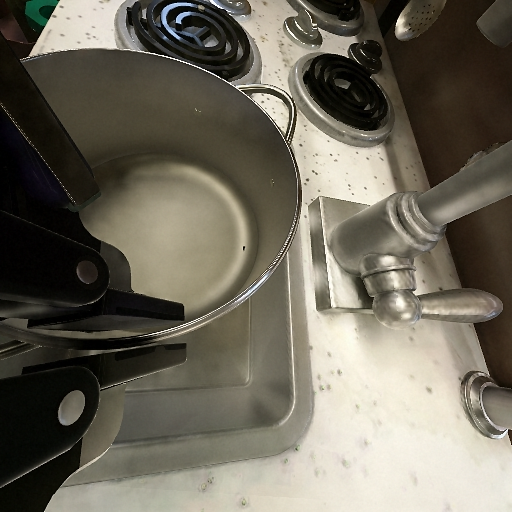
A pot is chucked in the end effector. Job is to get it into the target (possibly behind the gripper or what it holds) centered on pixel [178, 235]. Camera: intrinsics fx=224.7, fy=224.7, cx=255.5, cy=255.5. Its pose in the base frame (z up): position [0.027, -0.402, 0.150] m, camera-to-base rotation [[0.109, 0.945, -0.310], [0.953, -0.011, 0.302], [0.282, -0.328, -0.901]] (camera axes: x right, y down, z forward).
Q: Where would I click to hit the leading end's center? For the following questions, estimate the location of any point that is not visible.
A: (164, 234)
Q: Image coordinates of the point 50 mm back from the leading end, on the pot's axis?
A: (145, 180)
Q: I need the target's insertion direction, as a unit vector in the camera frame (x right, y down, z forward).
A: [-0.28, 0.33, 0.90]
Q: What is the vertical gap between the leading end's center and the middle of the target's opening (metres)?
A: 0.0100 m
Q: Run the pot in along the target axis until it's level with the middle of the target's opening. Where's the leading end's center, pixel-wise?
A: (165, 240)
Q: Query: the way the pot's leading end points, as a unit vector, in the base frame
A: [0.04, 0.07, -1.00]
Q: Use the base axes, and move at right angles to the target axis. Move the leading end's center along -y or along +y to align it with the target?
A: +y
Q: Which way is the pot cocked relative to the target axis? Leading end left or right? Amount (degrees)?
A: right, 4°
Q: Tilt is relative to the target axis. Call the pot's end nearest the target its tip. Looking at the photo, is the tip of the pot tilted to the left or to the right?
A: To the right.
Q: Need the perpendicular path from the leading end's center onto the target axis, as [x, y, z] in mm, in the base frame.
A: [-3.6, 8.0, 0.0]
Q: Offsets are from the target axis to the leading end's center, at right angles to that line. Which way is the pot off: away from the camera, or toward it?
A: toward
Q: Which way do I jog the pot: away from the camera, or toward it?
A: away
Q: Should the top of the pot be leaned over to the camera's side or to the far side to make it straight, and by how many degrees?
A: To the camera's side, 3 degrees.
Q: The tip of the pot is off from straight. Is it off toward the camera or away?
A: toward
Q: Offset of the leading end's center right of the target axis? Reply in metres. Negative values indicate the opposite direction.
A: -0.0083
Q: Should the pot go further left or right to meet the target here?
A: right
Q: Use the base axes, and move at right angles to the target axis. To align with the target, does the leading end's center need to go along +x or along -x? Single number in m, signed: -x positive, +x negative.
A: 0.0036
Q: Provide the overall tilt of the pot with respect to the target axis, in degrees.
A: 5°
